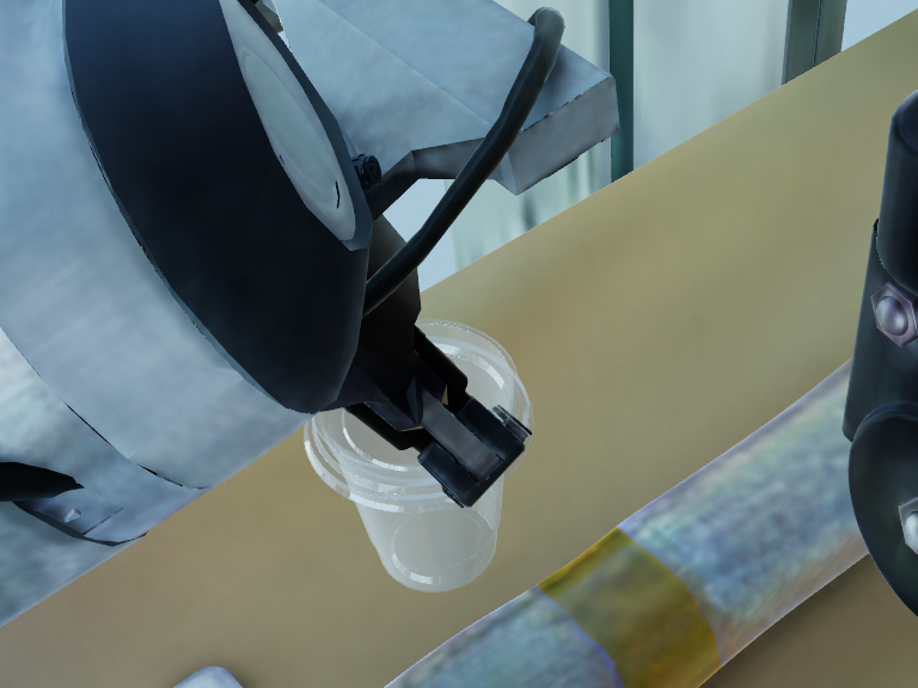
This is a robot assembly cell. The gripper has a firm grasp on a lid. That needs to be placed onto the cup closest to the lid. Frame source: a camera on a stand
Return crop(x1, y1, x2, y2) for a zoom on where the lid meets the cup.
crop(140, 190, 570, 620)
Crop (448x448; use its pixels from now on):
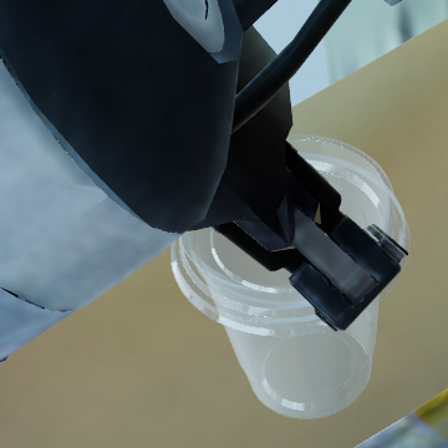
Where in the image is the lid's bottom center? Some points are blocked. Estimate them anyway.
(290, 243)
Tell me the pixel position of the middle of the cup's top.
(285, 207)
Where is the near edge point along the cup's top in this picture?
(297, 288)
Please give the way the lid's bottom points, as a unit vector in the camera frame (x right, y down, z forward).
[0.06, 0.72, 0.69]
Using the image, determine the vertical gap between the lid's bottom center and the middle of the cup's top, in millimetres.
5.1 mm
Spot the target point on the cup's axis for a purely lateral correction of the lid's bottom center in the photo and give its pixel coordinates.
(283, 198)
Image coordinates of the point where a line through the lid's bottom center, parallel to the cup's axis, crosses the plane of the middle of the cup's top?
(291, 252)
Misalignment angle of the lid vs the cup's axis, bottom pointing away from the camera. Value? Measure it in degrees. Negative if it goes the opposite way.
+1
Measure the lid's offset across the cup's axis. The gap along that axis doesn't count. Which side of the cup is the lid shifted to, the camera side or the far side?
The camera side, 25.6 mm.
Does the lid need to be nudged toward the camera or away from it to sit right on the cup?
Away from it
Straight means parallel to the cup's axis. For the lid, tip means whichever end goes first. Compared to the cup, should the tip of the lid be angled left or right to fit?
Right.
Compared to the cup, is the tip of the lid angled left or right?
Left.
